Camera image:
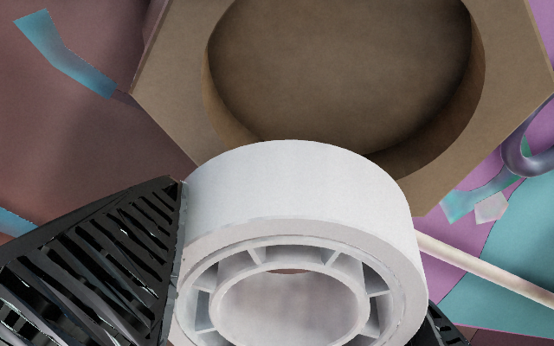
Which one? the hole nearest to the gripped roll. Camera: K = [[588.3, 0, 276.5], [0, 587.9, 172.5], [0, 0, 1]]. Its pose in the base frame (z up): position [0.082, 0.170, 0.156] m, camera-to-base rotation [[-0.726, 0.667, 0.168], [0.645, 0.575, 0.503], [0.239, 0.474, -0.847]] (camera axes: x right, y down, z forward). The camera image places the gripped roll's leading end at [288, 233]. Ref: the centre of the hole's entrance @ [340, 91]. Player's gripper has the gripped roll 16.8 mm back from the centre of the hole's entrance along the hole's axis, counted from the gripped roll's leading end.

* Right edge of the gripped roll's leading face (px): [410, 229]
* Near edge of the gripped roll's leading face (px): [281, 138]
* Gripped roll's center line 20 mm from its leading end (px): [289, 312]
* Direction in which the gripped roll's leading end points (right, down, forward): [0.01, -0.66, 0.75]
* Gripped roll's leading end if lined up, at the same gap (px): [345, 144]
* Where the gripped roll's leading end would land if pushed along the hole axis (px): [289, 180]
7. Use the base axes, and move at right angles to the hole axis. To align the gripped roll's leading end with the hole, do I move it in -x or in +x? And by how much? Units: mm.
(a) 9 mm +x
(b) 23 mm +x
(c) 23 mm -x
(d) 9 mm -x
c
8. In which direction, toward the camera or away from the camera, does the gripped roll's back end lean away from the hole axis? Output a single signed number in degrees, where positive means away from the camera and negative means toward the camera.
-1
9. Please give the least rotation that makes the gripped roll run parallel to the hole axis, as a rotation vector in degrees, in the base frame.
[0, 2, 0]
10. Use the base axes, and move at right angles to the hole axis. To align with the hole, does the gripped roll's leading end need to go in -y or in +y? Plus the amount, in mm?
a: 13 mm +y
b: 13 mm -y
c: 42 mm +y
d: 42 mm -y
b
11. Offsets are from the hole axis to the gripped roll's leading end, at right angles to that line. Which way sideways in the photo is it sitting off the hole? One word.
left
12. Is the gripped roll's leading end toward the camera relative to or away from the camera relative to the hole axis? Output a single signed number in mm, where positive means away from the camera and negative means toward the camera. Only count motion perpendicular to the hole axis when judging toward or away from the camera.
25
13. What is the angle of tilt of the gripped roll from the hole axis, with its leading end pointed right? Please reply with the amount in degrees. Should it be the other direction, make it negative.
-1
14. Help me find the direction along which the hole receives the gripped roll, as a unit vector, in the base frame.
[-0.35, 0.00, -0.94]
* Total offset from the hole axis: 27 mm
